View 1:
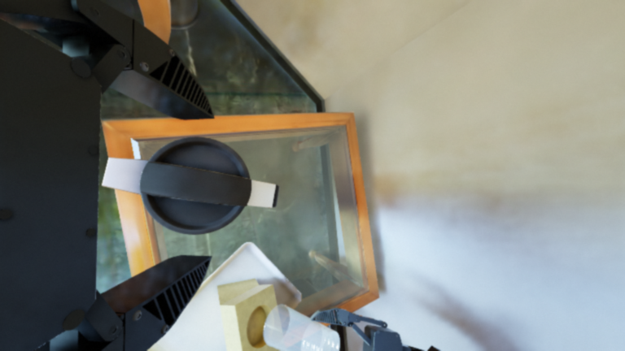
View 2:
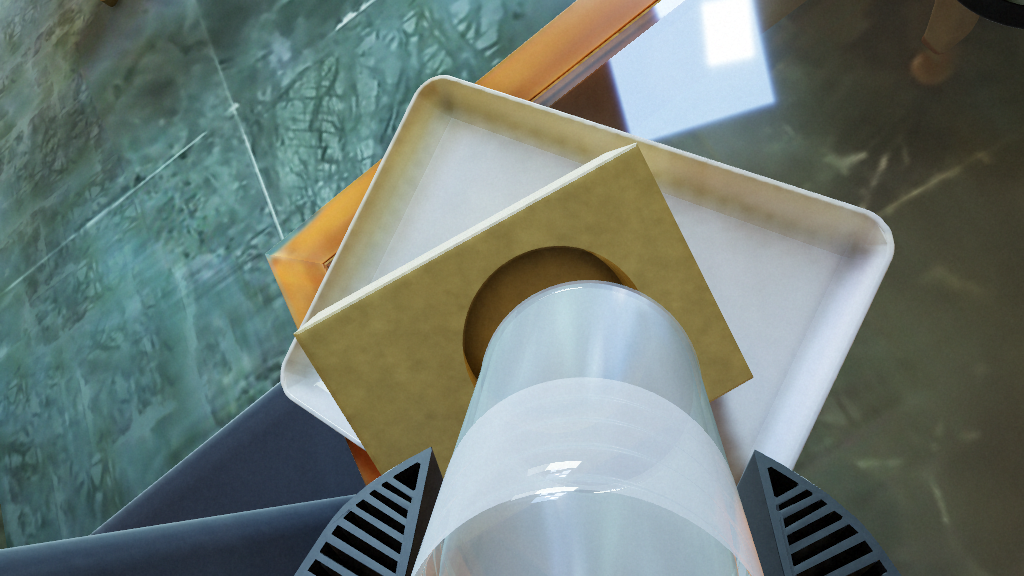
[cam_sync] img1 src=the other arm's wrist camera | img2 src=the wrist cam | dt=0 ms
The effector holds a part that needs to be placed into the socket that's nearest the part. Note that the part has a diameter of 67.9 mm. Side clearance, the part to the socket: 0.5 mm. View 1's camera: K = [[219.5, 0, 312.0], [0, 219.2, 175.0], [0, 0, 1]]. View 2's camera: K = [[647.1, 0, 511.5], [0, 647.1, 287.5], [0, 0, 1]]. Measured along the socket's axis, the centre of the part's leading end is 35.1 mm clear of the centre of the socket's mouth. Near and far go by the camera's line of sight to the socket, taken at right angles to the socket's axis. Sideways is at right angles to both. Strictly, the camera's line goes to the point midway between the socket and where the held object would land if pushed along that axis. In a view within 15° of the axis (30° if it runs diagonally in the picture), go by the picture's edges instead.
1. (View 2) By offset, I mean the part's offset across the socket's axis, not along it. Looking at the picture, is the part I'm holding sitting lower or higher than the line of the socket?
lower
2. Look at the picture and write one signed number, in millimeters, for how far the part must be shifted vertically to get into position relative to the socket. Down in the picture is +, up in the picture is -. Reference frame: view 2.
-7.6 mm
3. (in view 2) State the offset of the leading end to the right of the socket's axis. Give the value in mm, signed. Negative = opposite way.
3.7
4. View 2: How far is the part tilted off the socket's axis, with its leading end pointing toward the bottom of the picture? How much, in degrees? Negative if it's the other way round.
-1
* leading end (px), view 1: (277,324)
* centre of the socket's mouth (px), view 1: (261,325)
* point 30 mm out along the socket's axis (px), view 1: (272,326)
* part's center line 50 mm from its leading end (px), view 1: (296,333)
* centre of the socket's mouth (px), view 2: (558,341)
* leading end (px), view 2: (588,388)
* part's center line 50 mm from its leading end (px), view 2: (587,450)
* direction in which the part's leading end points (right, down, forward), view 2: [0.12, -0.14, 0.98]
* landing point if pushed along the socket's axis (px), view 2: (567,361)
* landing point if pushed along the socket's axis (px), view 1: (264,323)
